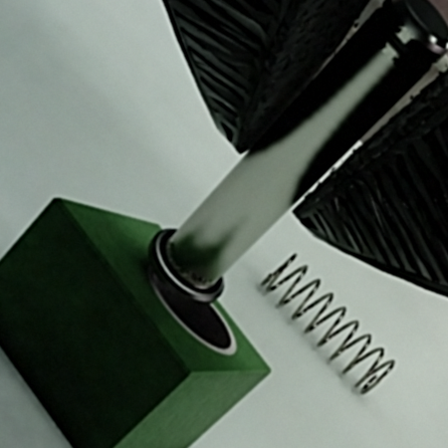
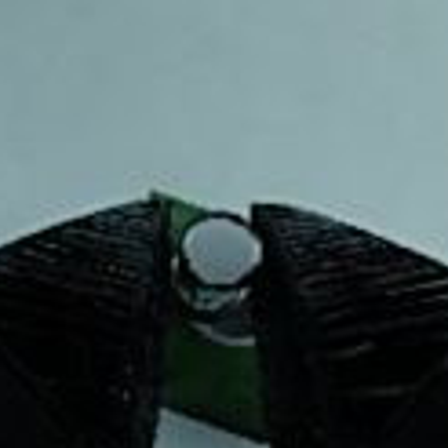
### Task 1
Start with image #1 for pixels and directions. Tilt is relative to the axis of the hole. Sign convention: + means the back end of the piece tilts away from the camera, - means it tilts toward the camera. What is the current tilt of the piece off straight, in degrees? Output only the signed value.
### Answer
-19.4

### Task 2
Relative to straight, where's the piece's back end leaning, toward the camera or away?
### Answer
It's leaning toward the camera.

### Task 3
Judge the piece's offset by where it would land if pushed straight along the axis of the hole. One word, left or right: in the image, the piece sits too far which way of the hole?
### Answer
left

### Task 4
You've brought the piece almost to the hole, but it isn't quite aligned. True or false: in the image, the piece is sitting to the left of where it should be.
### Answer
True
